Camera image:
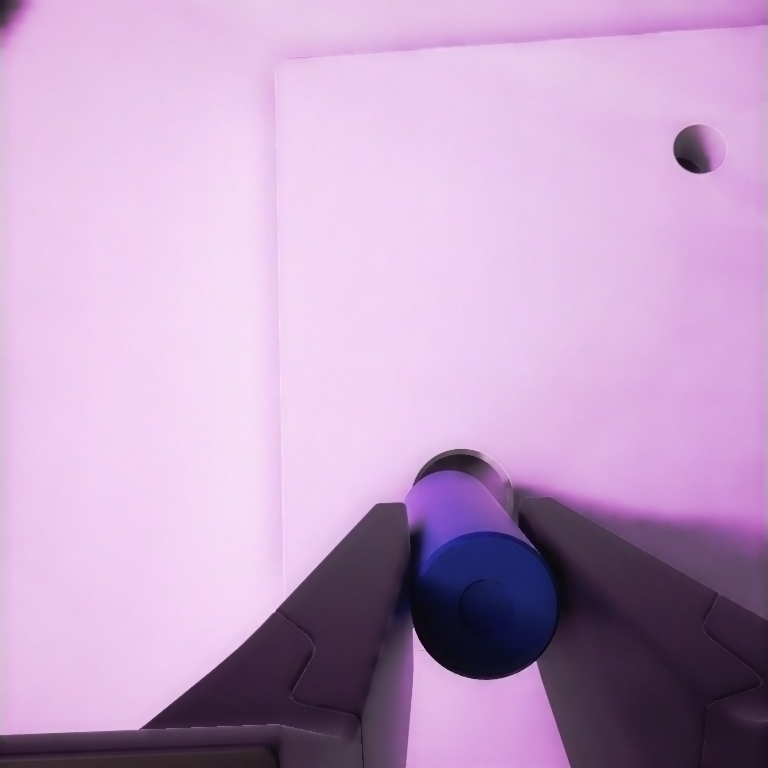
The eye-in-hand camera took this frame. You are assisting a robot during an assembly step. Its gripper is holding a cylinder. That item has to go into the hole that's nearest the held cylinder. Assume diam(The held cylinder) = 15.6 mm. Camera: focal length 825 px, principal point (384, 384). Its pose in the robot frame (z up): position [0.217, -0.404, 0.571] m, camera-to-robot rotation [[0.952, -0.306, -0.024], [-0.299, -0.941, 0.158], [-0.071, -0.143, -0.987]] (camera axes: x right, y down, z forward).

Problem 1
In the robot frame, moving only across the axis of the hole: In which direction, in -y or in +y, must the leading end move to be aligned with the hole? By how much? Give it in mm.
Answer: 2 mm +y
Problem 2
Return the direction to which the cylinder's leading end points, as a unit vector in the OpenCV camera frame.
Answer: [0.00, -0.03, 1.00]
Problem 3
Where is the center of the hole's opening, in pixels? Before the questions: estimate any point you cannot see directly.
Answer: (462, 499)
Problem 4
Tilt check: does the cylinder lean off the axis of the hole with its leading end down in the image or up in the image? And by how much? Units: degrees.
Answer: 10° up
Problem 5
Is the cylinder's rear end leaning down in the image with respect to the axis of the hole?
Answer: Yes
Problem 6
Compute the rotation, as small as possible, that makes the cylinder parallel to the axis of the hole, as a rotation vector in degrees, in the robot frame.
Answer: [-11, -1, 0]
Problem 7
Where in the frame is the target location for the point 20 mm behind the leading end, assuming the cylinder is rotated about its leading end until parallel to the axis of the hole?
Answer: (449, 520)
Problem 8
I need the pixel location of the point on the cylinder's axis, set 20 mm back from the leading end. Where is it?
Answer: (460, 544)
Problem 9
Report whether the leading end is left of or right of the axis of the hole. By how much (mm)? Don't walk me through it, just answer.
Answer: 2 mm left
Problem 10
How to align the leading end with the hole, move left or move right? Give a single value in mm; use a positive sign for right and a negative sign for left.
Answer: 2
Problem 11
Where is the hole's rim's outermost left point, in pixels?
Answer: (411, 499)
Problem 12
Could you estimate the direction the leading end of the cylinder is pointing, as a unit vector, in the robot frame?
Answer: [-0.02, 0.18, -0.98]
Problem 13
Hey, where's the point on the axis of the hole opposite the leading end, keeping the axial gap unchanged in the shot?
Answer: (462, 499)
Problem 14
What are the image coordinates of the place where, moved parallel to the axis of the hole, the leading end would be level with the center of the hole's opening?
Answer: (448, 517)
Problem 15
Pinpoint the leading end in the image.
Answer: (448, 517)
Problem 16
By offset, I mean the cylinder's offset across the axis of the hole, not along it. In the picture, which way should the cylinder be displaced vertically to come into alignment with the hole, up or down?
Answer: Up
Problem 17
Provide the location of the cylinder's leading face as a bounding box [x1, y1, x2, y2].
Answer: [401, 470, 496, 565]
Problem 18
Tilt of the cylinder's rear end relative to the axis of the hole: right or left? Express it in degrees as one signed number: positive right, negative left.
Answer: 4
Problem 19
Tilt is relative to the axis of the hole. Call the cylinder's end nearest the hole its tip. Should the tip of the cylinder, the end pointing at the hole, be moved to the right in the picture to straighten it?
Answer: Yes
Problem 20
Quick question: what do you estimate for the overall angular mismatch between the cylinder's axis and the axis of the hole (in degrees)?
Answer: 11
